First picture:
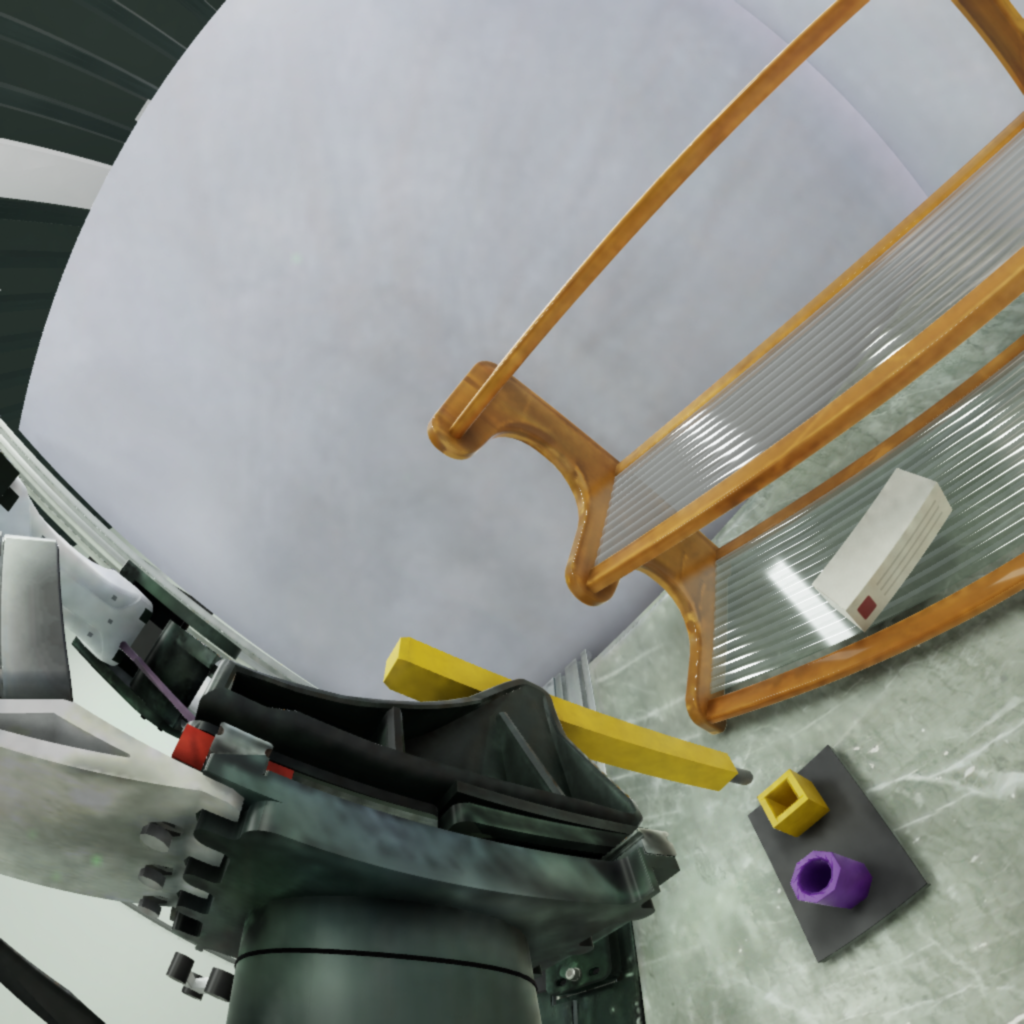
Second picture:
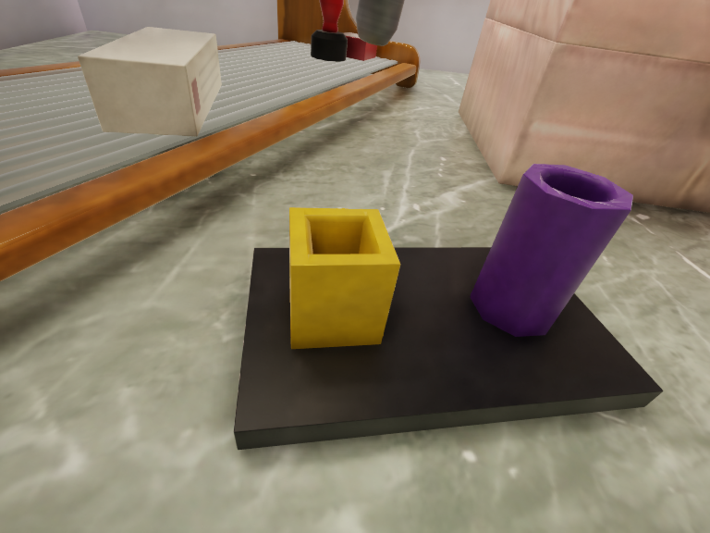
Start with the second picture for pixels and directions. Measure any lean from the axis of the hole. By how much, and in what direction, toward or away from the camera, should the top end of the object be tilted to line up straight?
6° away from the camera
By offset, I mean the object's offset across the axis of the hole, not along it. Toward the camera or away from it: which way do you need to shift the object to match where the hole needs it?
Toward
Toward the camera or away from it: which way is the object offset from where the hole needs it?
Away
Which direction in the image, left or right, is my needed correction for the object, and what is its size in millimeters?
Left, 2 mm
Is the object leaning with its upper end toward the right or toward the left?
Its upper end is leaning toward the right.
